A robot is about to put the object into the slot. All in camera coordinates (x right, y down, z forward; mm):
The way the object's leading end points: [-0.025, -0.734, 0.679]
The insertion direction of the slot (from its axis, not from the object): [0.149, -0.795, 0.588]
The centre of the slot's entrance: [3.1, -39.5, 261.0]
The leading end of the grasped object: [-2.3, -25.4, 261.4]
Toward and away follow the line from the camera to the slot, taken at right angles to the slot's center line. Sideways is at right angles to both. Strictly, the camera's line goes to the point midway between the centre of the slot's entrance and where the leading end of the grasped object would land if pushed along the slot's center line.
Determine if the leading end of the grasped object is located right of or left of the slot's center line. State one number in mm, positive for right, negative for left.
-2.5

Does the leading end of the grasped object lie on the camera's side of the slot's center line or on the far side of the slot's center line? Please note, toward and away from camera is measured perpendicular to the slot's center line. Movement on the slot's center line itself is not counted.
Far side

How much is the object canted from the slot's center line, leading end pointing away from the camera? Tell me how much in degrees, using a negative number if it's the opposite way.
8

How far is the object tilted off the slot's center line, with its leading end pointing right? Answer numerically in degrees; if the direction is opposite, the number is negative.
-9
